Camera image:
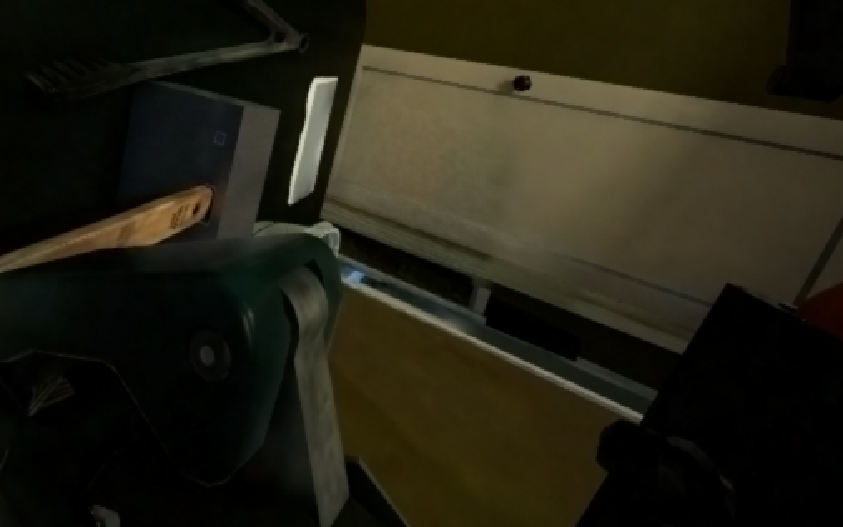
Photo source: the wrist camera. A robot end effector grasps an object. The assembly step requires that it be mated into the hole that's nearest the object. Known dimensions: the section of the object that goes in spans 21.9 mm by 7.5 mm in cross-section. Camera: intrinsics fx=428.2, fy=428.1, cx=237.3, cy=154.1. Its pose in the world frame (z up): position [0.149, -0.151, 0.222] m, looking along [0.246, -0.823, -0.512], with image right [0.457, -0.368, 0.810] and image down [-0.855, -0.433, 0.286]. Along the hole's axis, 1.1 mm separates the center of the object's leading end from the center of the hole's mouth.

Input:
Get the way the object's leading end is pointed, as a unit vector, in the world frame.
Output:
[0.47, -0.86, -0.21]
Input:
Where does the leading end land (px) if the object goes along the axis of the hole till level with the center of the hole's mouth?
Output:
(206, 200)
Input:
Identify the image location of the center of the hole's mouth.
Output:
(206, 204)
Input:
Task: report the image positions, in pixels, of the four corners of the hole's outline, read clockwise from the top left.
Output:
(204, 184), (215, 189), (208, 224), (197, 219)
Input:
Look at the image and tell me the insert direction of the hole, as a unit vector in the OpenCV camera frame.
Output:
[0.55, -0.04, 0.84]
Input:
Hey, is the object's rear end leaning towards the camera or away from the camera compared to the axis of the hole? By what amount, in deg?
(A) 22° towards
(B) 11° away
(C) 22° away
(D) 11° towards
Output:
D
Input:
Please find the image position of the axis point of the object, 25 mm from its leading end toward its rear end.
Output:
(186, 208)
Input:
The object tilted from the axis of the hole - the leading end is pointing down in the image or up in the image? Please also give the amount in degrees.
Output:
5° up
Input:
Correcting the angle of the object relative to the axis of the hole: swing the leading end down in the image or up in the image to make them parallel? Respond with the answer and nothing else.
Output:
down
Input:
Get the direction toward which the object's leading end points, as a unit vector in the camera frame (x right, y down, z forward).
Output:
[0.36, -0.09, 0.93]
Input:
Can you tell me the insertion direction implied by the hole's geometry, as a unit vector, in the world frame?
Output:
[0.49, -0.87, 0.00]
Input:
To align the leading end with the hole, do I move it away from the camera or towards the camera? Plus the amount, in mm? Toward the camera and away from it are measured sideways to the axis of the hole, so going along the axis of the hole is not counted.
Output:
1 mm away
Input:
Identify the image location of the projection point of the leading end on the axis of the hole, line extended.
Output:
(205, 205)
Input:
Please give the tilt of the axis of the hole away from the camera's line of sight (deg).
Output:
38
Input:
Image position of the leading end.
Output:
(205, 200)
